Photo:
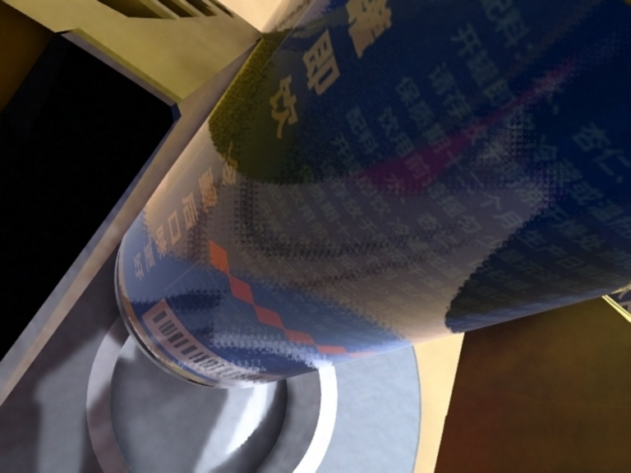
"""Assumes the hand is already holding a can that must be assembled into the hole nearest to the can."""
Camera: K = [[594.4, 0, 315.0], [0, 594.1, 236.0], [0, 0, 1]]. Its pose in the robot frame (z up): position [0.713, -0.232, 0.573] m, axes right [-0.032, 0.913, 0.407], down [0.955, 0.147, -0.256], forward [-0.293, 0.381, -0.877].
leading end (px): [221, 282]
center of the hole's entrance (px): [222, 393]
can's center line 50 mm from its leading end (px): [324, 210]
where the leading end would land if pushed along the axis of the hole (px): [210, 289]
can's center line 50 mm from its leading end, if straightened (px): [301, 226]
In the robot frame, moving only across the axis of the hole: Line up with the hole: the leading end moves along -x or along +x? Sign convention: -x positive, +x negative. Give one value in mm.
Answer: -25
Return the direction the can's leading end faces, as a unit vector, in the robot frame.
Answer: [0.07, -0.09, -0.99]
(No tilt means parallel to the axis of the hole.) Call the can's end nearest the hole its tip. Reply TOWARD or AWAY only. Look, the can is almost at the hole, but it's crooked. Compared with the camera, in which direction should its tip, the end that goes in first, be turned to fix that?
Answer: AWAY
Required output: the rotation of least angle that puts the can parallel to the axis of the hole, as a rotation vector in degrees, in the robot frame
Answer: [5, 4, 0]
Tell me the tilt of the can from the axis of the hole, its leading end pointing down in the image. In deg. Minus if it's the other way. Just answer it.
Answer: 2
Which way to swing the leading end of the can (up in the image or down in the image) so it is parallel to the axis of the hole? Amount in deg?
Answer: up, 2°
